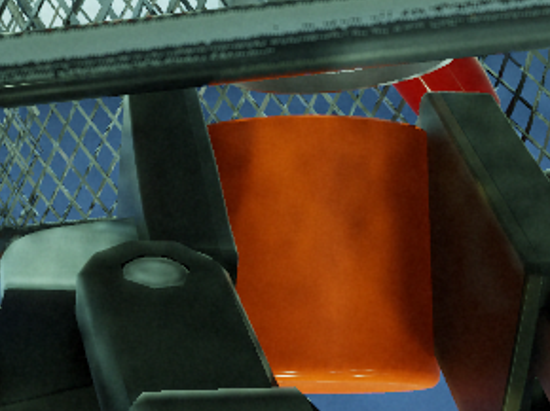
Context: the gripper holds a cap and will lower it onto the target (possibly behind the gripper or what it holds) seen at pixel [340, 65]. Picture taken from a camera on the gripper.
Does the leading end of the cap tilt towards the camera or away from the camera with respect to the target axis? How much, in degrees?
1° towards
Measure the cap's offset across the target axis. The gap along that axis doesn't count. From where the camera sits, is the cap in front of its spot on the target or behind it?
behind
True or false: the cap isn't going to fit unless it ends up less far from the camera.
True
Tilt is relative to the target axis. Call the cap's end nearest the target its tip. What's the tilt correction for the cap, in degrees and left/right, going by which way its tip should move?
5° left
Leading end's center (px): (298, 141)
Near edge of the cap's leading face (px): (292, 114)
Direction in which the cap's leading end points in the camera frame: [0.01, -0.98, 0.20]
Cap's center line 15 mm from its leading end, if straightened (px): (313, 285)
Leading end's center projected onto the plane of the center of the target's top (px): (291, 76)
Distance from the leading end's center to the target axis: 5.4 mm
